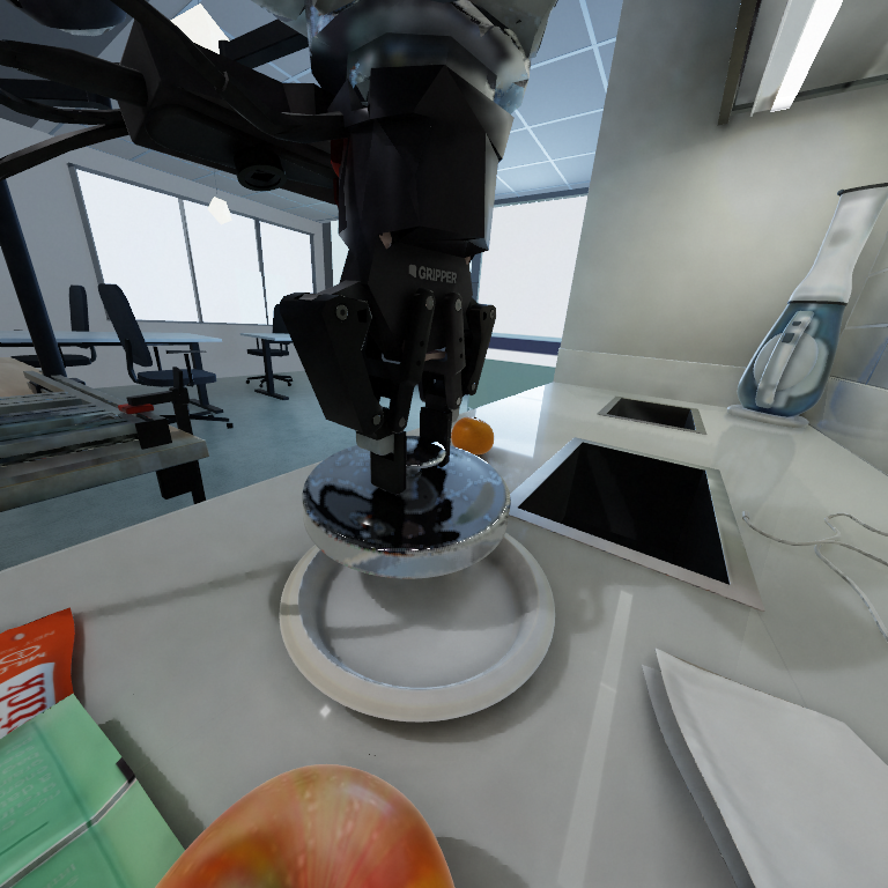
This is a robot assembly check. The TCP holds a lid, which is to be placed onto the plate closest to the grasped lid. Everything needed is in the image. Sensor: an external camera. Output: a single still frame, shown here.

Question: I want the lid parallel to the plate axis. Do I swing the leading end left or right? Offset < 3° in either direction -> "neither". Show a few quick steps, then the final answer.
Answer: Leading end at (409, 502)
30 mm back along its center line: (411, 463)
If it were straight, that would be at (410, 461)
The difference has a component of 1.0 px right
At about 1.6 px/mm, that's 1.0 / 1.6 = 0.6 mm
Its rear end leans asin(0.6 / 30) = 1° that way, so its leading end points left
So: neither
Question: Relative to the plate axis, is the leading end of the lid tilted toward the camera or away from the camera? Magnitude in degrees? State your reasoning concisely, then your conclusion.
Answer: If it were straight, the lid would be seen about 60° from end-on
It's seen about 55° from end-on
Its rear end leans 60 - 55 = 5° toward the camera, so its leading end points away from the camera
So: 5° away
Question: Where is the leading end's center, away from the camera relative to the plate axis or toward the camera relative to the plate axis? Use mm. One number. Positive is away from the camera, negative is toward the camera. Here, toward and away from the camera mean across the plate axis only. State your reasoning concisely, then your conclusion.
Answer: Leading end at (409, 502), plate at (423, 573)
Gap along the axis ≈ 26.2 mm
Pushed straight on, it lands at (407, 536)
Its miss has a component of 36.6 px away from the camera
Scale that way ≈ 1.01 px/mm
Offset = 36.6 / 1.01 = 36.2 mm
So: 36.2
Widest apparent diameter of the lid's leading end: 203 px
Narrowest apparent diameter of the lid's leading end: 123 px
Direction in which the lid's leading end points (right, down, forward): [-0.09, 0.90, 0.42]
